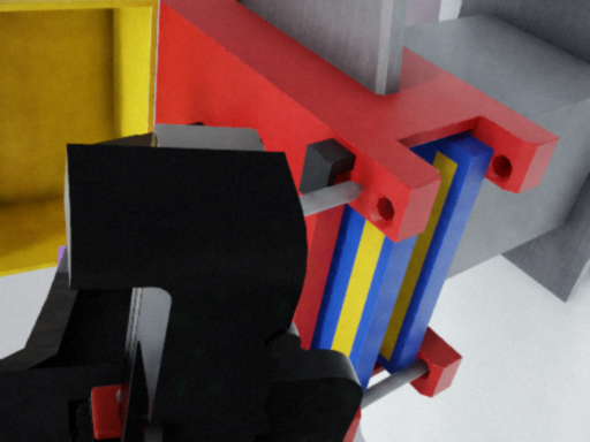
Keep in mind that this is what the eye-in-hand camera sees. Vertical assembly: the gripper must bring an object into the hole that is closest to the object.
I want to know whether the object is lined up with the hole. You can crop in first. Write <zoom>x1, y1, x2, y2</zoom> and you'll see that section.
<zoom>240, 100, 390, 250</zoom>
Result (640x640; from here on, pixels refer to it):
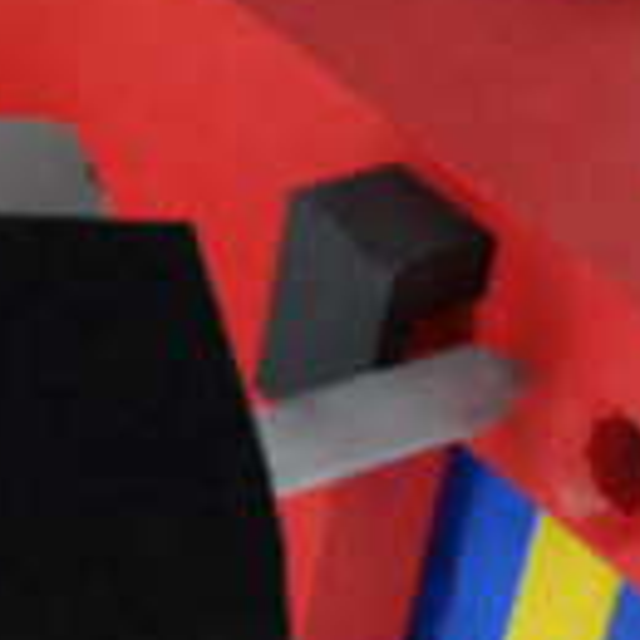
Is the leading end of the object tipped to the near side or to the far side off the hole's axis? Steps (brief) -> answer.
Leading end at (519, 372)
20 mm back along its center line: (319, 437)
If it were straight, that would be at (307, 442)
The difference has a component of 12.2 px to the near side
At about 8.56 px/mm, that's 12.2 / 8.56 = 1.4 mm
Its tail end leans asin(1.4 / 20) = 4° that way, so its leading end points to the far side
Final answer: far side
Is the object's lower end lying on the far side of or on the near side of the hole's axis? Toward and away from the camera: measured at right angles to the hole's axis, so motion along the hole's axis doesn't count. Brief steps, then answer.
Leading end at (519, 372), hole at (604, 471)
Gap along the axis ≈ 1.4 mm
Pushed straight in, it lands at (533, 368)
Its miss has a component of 32.9 px to the far side
Scale that way ≈ 9.06 px/mm
Offset = 32.9 / 9.06 = 3.6 mm
Final answer: far side
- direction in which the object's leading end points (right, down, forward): [0.75, -0.25, 0.62]
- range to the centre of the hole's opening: 21.6 cm
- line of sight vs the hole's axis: 49°
